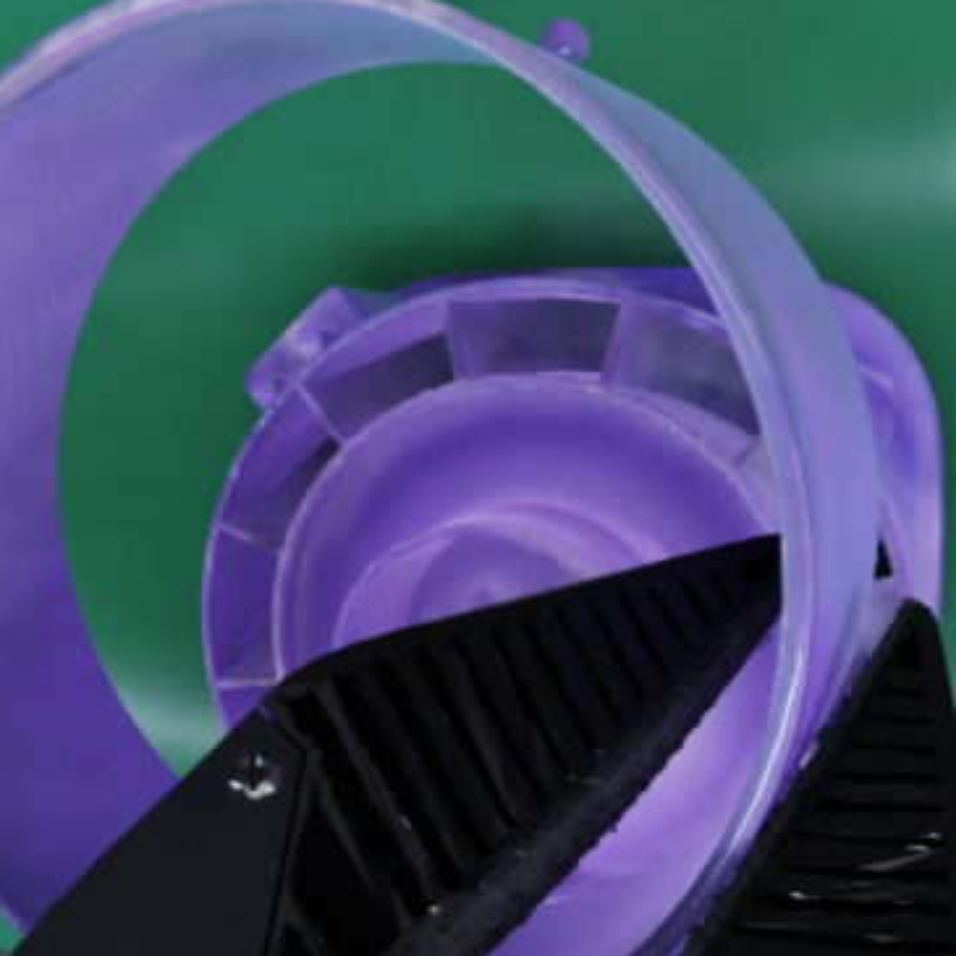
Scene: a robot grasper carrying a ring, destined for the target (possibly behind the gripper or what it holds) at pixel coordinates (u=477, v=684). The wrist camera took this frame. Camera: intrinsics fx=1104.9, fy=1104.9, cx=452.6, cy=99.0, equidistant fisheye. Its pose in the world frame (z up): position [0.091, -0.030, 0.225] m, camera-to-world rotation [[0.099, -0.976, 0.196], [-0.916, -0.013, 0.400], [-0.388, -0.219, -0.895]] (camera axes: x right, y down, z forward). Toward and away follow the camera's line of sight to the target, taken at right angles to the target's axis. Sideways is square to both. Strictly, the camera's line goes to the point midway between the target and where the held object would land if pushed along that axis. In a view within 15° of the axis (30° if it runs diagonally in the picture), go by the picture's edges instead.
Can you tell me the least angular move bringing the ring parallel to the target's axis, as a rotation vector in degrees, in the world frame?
[-1, 1, 0]
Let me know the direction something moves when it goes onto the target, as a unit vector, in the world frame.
[0.00, 0.00, -1.00]
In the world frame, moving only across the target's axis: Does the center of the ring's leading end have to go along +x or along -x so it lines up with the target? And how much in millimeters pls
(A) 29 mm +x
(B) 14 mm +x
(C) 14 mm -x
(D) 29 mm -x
D
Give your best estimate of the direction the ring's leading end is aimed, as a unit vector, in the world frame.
[0.01, 0.01, -1.00]
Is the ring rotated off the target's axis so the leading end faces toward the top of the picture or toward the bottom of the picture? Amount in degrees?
1° up
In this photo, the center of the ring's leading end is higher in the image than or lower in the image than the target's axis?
higher
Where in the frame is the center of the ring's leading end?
[396, 503]
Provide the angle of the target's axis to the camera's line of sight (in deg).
27
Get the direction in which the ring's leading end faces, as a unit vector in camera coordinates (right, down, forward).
[0.38, 0.21, 0.90]
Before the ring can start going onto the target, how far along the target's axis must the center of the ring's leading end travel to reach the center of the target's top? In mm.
16 mm
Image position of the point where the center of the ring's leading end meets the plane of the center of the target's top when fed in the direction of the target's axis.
[443, 490]
